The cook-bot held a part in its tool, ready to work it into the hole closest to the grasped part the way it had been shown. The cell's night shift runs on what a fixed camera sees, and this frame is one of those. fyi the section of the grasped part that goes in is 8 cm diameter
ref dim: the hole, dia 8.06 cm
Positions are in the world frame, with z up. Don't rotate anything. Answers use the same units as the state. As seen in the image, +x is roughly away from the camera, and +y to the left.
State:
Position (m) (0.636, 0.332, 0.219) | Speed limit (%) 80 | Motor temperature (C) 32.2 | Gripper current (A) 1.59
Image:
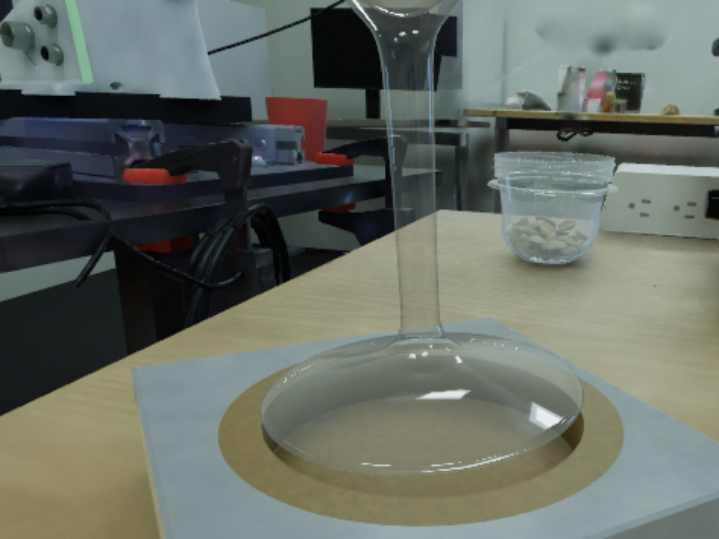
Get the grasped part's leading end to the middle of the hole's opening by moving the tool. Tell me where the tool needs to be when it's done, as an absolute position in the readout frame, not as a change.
(0.636, 0.332, 0.214)

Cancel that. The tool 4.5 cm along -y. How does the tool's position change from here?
(0.000, -0.045, 0.000)
